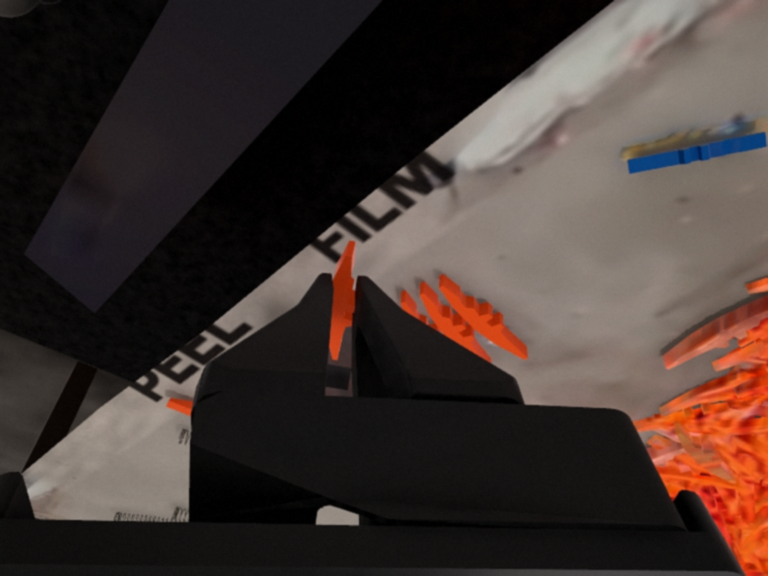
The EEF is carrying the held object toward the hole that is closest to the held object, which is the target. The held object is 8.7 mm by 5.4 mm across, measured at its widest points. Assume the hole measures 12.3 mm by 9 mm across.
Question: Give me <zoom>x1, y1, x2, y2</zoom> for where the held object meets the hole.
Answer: <zoom>240, 250, 430, 440</zoom>
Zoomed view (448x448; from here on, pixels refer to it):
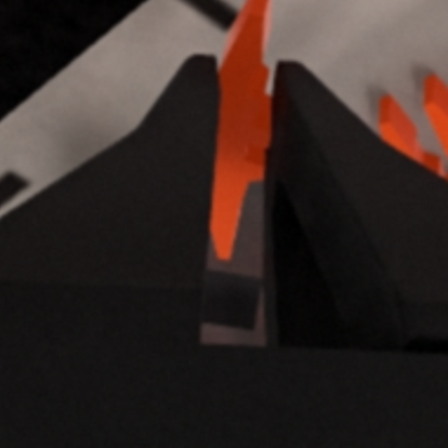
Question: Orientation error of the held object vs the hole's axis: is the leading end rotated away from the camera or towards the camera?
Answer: Away
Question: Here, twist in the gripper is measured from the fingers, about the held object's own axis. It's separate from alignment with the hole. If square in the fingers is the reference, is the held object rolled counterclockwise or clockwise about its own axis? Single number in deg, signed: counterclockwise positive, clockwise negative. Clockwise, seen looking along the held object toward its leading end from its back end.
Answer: -10.0
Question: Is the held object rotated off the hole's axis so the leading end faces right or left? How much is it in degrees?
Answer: 0.1 degrees right
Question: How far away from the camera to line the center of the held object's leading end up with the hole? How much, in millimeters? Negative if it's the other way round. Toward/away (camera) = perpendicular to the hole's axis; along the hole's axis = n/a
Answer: +2
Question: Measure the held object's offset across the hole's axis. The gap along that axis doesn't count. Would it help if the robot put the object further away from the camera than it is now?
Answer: Yes
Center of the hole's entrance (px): [214, 297]
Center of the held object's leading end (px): [226, 241]
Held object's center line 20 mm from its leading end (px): [241, 152]
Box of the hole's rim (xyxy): [165, 264, 262, 331]
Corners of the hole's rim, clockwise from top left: [175, 264], [262, 278], [254, 331], [165, 316]
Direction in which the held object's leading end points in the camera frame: [-0.15, 0.62, 0.77]
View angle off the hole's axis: 34.8 degrees
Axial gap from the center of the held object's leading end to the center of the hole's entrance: 16 mm
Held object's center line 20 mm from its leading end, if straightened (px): [242, 143]
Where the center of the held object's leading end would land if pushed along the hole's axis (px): [214, 309]
